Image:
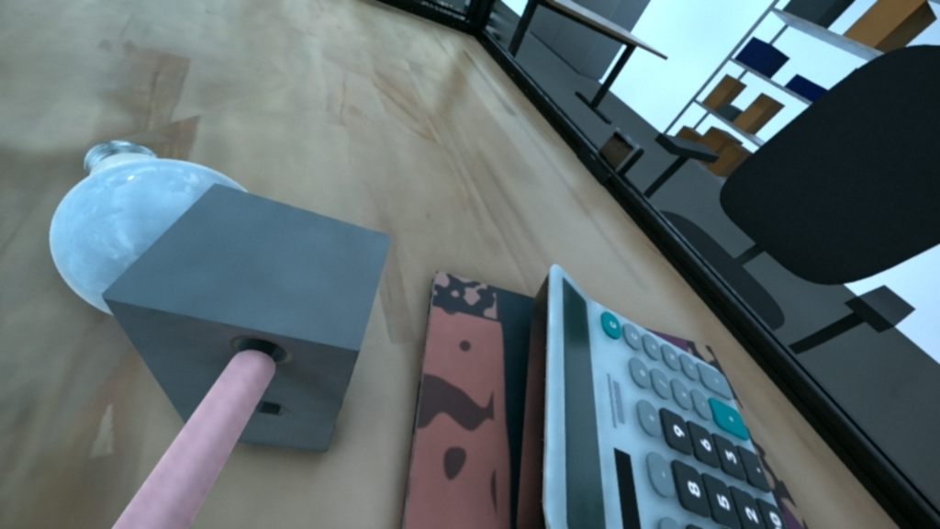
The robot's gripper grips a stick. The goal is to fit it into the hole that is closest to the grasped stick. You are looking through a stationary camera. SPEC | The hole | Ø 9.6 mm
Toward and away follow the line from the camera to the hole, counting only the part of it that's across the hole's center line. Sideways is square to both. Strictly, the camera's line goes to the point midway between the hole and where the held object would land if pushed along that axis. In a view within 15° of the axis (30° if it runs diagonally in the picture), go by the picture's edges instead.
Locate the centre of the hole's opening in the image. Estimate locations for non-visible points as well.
(262, 350)
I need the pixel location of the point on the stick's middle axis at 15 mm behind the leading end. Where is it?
(211, 433)
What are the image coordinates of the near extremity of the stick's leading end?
(263, 348)
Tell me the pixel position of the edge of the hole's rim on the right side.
(287, 357)
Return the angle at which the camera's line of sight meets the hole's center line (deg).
66
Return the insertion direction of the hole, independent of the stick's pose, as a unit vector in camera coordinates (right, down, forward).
[0.02, -0.72, 0.69]
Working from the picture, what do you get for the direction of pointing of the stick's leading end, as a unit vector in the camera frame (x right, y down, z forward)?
[0.01, -0.60, 0.80]
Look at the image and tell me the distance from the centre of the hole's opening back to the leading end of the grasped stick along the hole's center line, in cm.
0.2
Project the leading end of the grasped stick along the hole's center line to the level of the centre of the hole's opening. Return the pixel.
(262, 351)
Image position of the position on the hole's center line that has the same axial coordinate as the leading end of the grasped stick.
(258, 357)
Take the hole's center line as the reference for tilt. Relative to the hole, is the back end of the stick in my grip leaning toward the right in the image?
No
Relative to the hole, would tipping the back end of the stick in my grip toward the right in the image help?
Yes
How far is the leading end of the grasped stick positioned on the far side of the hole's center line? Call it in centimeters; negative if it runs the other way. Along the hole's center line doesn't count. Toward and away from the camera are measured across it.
0.0
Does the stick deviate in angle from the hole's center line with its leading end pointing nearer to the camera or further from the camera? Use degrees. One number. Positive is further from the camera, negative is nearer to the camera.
8
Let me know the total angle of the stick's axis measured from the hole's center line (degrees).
9
